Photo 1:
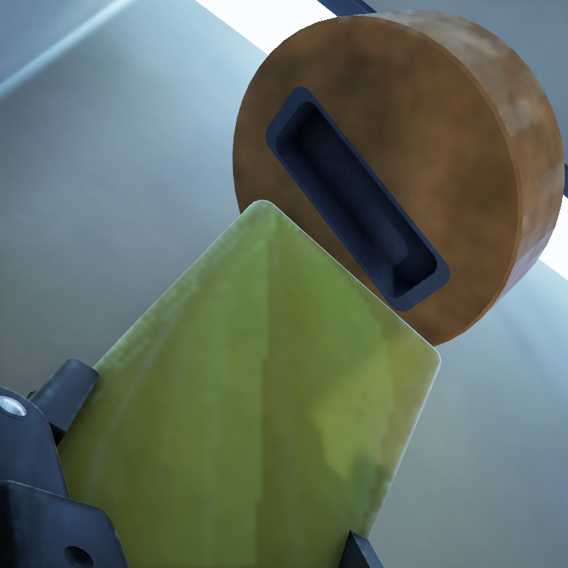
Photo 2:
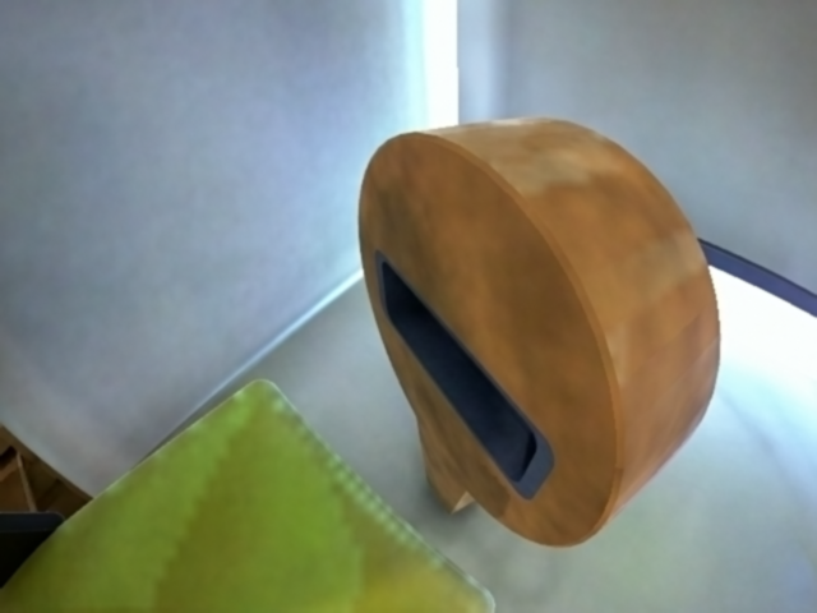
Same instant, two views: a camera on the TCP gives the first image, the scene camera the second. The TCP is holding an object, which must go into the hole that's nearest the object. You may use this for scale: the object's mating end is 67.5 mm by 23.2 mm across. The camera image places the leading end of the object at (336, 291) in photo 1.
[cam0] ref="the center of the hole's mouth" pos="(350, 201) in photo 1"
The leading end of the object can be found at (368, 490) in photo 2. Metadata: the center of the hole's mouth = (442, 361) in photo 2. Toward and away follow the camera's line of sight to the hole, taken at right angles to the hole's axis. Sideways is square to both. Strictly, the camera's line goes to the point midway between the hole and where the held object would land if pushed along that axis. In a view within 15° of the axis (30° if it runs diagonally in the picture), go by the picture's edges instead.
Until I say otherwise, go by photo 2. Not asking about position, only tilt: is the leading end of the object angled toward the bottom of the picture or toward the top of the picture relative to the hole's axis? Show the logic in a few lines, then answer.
Leading end at (368, 490)
30 mm back along its center line: (255, 581)
If it were straight, that would be at (234, 543)
The difference has a component of 40.8 px toward the bottom of the picture
At about 4.94 px/mm, that's 40.8 / 4.94 = 8.3 mm
Its back end leans asin(8.3 / 30) = 16° that way, so its leading end points toward the top of the picture
Answer: up

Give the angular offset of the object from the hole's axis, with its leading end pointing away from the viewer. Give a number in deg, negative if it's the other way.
+6

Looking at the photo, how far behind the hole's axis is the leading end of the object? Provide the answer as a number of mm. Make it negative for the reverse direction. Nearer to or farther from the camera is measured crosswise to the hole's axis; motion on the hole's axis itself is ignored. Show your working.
Photo 2: leading end at (368, 490), hole at (442, 361)
Photo 1: leading end at (336, 291), hole at (350, 201)
Let g be the gap along the axis, d the offset away from photo 2's camera, and s the offset downward in photo 2
s ≈ 19.2 mm
In photo 2 it looks 24.1 mm out along the axis: 0.94 g + 0.35 d - 0.04 s = 24.1
In photo 1 it looks 14.2 mm out along the axis: 0.62 g + 0.76 d + 0.17 s = 14.2
Solving: g = 30.3 mm, d = -10.3 mm
Answer: -10.3

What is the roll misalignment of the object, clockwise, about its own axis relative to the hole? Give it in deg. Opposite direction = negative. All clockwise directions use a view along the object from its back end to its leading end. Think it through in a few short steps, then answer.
Across its leading end, its midline runs from (280, 396) to (494, 600)
Matched to the hole, that would run from (281, 397) to (494, 600)
So it's rolled about 1° clockwise
Answer: +1
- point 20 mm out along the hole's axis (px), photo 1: (312, 219)
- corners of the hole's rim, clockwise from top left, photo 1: (306, 94), (442, 266), (393, 302), (271, 144)
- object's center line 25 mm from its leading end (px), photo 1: (296, 351)
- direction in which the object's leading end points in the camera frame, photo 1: [0.47, -0.61, 0.64]
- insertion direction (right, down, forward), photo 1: [0.65, -0.37, 0.67]
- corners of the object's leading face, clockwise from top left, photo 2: (265, 370), (503, 598), (487, 601), (293, 417)
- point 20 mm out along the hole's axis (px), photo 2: (369, 393)
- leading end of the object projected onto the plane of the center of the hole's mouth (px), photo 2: (494, 426)
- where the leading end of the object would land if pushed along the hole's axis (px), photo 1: (392, 255)
